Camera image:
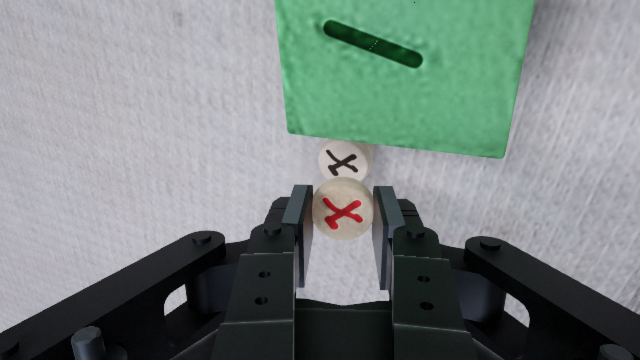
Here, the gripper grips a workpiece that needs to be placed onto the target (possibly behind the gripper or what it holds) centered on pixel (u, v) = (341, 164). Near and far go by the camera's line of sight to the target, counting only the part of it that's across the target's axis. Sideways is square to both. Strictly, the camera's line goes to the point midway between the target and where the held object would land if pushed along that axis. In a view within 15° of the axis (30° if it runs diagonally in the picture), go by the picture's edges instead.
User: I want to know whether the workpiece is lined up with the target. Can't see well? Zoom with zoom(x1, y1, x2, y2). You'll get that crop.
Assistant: zoom(290, 100, 450, 260)
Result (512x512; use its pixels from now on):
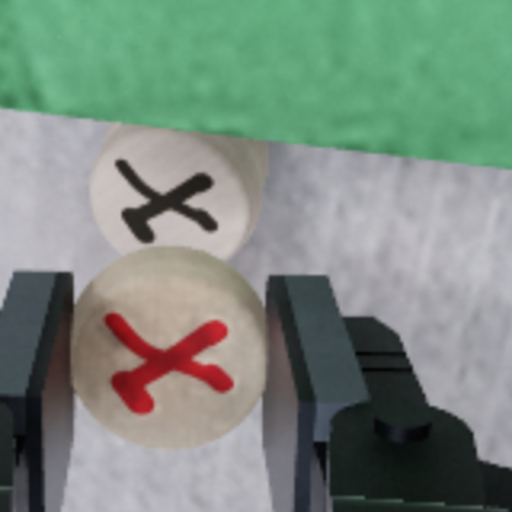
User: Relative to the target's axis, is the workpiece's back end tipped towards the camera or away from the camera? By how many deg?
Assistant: Towards, 13.8°
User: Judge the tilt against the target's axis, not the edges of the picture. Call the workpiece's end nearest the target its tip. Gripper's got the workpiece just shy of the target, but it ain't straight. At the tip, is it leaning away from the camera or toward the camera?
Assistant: Away
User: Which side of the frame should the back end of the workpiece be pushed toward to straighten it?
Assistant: Left
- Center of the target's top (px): (166, 207)
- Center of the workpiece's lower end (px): (169, 330)
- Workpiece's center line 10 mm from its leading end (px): (168, 366)
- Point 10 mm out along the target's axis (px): (146, 240)
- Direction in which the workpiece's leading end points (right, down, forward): [0.06, -0.37, 0.93]
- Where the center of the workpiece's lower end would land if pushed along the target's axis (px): (219, 230)
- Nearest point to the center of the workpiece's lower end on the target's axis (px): (109, 303)
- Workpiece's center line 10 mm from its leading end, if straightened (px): (146, 375)
